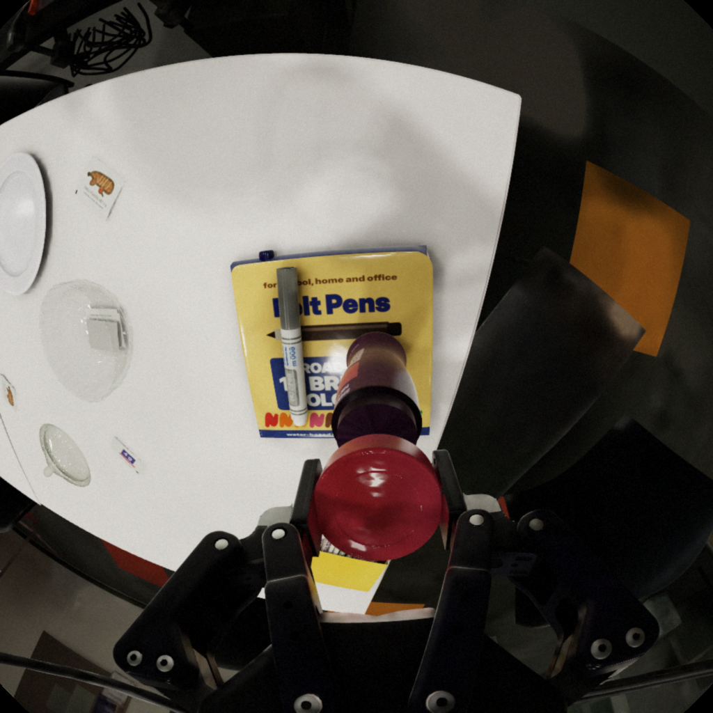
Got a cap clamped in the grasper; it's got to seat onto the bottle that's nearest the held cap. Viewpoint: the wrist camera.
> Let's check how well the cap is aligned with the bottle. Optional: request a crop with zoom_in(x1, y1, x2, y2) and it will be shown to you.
zoom_in(280, 340, 480, 540)
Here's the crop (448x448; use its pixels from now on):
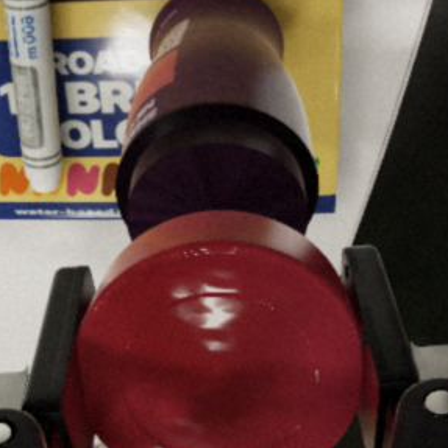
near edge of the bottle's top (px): (216, 141)
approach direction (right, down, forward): [0.05, -0.37, 0.93]
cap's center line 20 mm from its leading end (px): (219, 380)
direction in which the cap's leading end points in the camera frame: [0.08, -0.02, 1.00]
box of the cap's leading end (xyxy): [92, 210, 350, 440]
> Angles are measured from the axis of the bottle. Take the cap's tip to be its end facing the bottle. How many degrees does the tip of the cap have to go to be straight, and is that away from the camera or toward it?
21°, toward the camera
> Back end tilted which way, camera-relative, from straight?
Toward the camera.
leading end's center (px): (221, 333)
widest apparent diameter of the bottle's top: 182 px
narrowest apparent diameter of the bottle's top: 146 px
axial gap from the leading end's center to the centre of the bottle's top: 36.6 mm
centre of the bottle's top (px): (217, 221)
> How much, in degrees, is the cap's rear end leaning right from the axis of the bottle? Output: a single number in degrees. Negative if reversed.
-1
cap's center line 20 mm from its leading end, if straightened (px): (220, 413)
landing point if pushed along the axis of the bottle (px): (220, 222)
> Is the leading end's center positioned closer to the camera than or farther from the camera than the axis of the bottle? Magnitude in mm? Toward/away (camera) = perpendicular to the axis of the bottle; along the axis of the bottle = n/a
farther, 0.3 mm
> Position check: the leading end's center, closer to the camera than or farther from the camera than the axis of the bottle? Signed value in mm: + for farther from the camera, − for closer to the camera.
0.3
